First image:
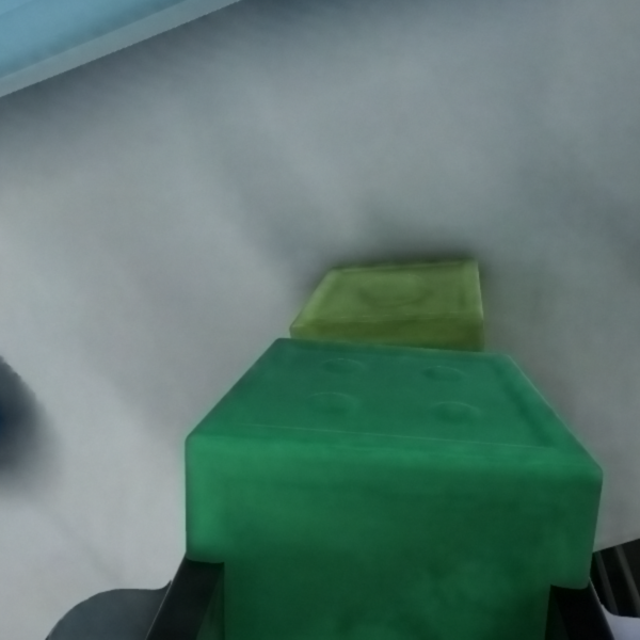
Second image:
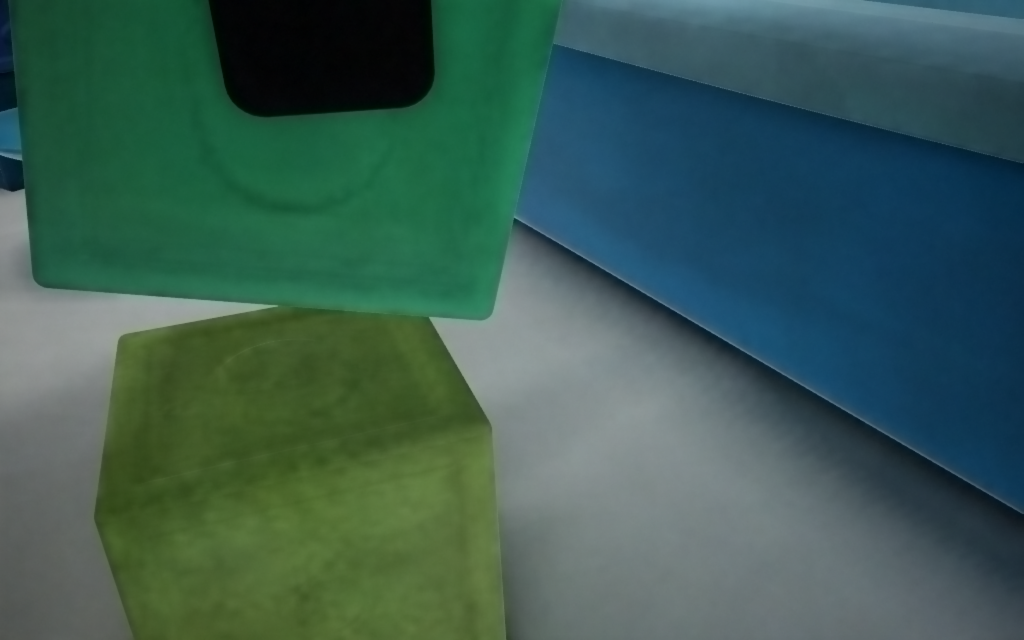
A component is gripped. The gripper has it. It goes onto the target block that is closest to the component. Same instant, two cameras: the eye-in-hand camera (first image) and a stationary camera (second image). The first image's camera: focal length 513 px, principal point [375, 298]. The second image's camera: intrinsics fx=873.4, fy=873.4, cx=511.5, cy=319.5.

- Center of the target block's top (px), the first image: [392, 406]
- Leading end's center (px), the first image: [385, 453]
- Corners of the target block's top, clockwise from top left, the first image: [286, 326], [483, 317], [491, 481], [317, 479]
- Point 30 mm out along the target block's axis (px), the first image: [377, 478]
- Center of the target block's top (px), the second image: [284, 372]
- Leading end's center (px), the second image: [288, 214]
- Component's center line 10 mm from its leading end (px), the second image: [293, 150]
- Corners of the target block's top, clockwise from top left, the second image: [115, 332], [409, 279], [495, 423], [89, 516]
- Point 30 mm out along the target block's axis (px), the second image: [250, 196]
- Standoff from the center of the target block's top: 27.2 mm
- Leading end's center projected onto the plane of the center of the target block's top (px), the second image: [316, 372]
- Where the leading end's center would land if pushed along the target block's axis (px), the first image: [398, 391]
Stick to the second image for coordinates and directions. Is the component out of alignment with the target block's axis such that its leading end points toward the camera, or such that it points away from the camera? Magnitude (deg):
Away, 8°
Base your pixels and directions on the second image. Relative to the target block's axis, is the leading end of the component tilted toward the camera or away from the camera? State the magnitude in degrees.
Away, 8°
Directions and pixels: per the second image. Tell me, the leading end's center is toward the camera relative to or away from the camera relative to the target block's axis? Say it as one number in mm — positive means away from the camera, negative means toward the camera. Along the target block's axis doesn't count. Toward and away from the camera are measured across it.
-2.0
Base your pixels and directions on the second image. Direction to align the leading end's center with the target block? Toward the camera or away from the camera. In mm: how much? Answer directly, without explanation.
Away, 2.0 mm
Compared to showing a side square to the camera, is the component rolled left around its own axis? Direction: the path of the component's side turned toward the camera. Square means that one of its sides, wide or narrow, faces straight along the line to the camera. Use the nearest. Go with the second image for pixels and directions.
Yes
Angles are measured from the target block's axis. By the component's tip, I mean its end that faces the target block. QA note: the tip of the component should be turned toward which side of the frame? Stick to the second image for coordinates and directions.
Right
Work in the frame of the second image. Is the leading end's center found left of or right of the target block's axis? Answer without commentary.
Right
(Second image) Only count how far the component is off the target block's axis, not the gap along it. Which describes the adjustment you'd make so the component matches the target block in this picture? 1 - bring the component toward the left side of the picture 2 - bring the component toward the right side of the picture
1
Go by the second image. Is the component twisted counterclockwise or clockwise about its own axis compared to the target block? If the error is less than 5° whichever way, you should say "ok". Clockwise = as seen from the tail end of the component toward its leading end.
Clockwise
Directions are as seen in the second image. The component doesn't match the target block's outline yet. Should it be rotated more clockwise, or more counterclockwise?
It should be rotated more counterclockwise.
